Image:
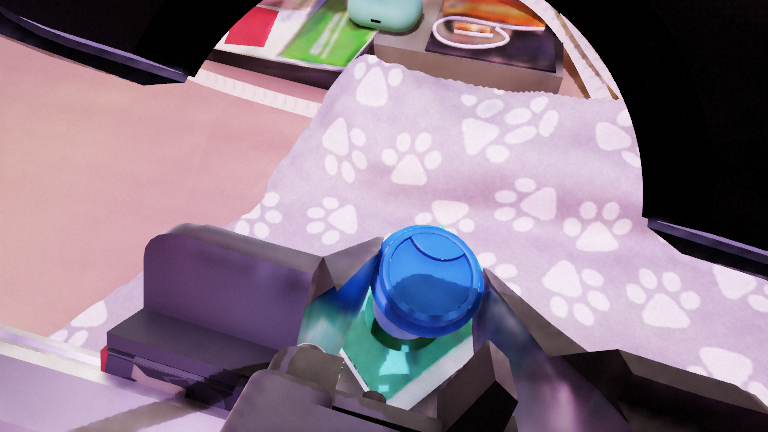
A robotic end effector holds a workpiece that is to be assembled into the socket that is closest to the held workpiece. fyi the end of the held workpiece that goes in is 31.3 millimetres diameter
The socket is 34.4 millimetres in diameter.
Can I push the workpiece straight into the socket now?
Not yet. Tilt the workpiece's top 12 degrees left and 9 degrees away from the camera, pivoting on its leading end. Then guide it straight in.
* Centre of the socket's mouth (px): (405, 310)
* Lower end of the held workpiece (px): (404, 306)
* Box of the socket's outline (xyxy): [365, 274, 445, 351]
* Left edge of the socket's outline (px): (364, 313)
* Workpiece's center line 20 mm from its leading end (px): (415, 293)
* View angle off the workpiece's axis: 18 degrees
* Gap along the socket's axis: 4.6 mm
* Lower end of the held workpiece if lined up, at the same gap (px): (404, 306)
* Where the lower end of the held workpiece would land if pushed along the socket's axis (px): (405, 310)
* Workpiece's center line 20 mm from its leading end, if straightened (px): (403, 286)
